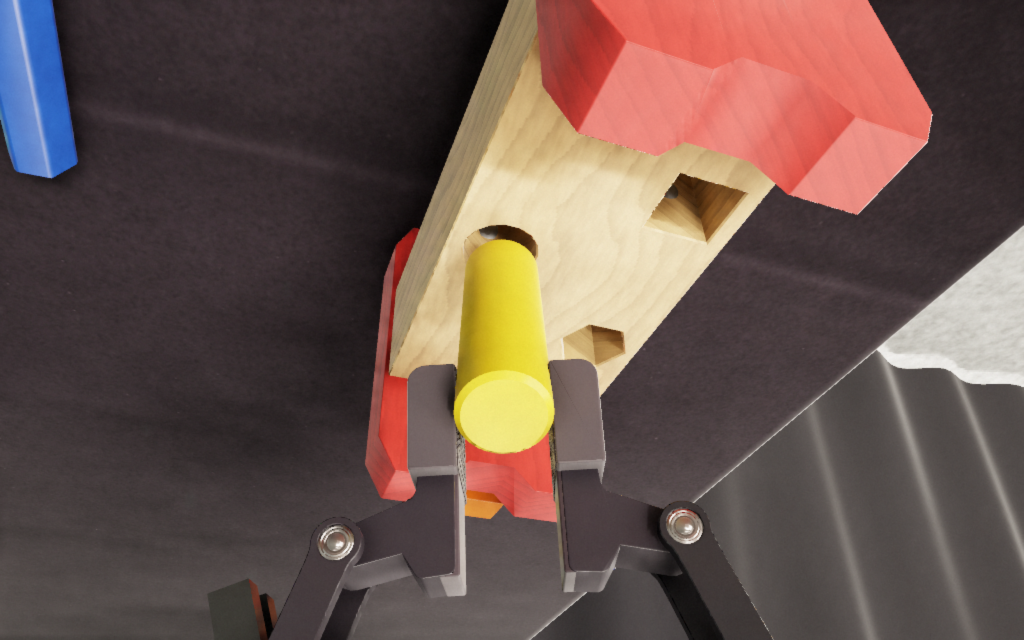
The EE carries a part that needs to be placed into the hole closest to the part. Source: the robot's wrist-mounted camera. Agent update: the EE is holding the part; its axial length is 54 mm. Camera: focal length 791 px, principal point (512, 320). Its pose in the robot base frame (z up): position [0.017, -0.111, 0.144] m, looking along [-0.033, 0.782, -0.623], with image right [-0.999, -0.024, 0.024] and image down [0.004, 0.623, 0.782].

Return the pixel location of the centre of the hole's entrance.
(499, 252)
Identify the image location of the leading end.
(501, 271)
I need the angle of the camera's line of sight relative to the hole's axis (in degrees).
47 degrees
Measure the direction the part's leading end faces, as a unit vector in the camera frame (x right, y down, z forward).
[-0.02, -0.47, 0.88]
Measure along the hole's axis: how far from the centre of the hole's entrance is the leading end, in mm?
5.8 mm
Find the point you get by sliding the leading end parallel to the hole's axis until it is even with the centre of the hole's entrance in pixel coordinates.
(501, 252)
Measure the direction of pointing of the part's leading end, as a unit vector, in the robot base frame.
[-0.01, 0.40, -0.92]
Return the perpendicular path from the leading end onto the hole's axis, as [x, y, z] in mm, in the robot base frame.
[0.3, 0.1, 0.0]
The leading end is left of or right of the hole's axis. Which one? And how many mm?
right, 0.3 mm
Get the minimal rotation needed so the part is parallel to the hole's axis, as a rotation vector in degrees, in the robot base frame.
[-24, -1, 0]
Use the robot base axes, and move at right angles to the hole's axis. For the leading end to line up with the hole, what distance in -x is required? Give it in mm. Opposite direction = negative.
-0.3
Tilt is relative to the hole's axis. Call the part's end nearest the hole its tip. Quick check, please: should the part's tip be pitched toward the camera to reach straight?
Yes
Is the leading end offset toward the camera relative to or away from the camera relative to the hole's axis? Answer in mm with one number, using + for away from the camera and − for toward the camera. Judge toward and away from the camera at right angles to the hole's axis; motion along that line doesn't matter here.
-0.1
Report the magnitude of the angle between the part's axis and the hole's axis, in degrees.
24 degrees
